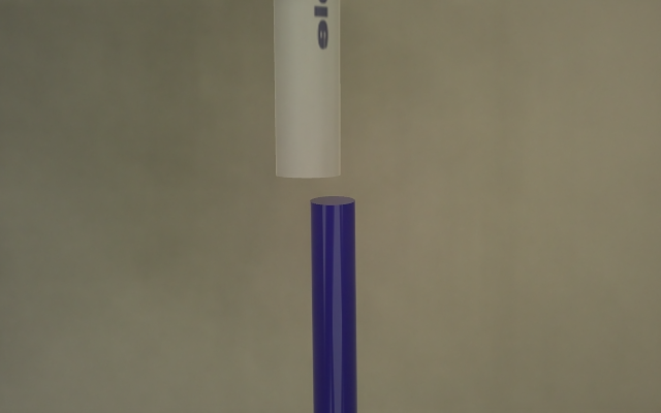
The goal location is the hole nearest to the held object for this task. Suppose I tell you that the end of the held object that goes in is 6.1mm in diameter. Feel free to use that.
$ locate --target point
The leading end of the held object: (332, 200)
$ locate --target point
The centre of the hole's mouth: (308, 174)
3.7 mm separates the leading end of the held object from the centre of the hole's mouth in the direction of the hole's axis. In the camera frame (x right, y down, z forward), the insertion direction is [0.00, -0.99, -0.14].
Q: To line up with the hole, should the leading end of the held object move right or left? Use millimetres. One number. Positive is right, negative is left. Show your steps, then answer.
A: Leading end at (332, 200), hole at (308, 174)
Gap along the axis ≈ 3.7 mm
Pushed straight in, it lands at (332, 172)
Its miss has a component of 24.5 px right
Scale that way ≈ 7.71 px/mm
Offset = 24.5 / 7.71 = 3.2 mm
Final answer: -3.2
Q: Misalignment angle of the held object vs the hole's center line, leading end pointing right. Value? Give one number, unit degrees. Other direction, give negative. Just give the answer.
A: -1
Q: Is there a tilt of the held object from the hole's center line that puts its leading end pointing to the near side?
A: Yes
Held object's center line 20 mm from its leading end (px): (334, 341)
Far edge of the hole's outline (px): (308, 172)
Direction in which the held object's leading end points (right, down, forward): [-0.01, -0.98, -0.21]
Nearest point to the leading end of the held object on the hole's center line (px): (308, 203)
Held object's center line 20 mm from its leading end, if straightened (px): (332, 345)
